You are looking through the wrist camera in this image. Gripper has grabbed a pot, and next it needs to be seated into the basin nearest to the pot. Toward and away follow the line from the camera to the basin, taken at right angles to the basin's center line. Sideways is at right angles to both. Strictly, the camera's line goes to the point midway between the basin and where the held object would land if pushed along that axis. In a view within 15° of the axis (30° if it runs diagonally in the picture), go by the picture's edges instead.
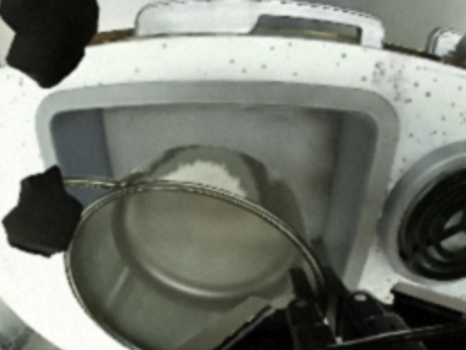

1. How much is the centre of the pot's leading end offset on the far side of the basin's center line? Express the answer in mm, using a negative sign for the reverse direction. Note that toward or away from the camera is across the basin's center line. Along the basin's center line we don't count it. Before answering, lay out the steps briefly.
Leading end at [209, 230], basin at [203, 213]
Gap along the axis ≈ 32.2 mm
Pushed straight in, it lands at [217, 202]
Its miss has a component of 14.1 px to the near side
Scale that way ≈ 1.18 px/mm
Offset = 14.1 / 1.18 = 11.9 mm
So: -11.9
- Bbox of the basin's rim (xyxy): [45, 113, 383, 295]
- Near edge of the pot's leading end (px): [233, 154]
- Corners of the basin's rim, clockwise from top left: [45, 113], [383, 114], [339, 295], [95, 280]
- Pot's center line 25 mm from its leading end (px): [201, 256]
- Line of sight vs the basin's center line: 35 degrees
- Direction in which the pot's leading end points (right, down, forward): [0.03, -0.60, 0.80]
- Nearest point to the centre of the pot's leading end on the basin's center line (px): [194, 241]
